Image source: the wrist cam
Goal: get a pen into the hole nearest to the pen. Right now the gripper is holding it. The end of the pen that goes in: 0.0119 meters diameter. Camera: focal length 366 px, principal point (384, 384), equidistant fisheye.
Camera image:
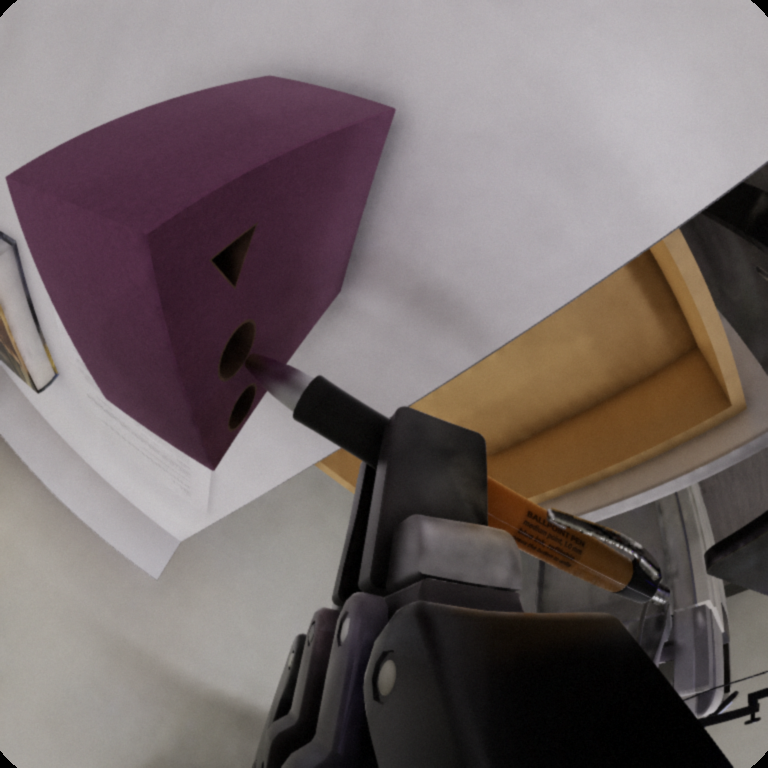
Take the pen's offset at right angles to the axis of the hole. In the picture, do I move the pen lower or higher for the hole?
Move it higher in the picture.
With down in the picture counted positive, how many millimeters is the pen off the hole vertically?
0.6 mm
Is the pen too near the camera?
No
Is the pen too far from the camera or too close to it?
Too far from the camera, by 4.9 mm.
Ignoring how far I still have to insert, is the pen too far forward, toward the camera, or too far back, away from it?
It's too far back.
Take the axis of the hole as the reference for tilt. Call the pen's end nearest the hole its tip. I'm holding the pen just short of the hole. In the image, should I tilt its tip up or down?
Down
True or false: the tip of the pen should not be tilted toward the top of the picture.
True
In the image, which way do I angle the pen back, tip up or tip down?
Tip down
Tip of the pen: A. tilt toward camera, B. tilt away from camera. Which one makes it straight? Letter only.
A
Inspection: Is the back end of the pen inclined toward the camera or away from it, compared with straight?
The back end is inclined 3° toward the camera.
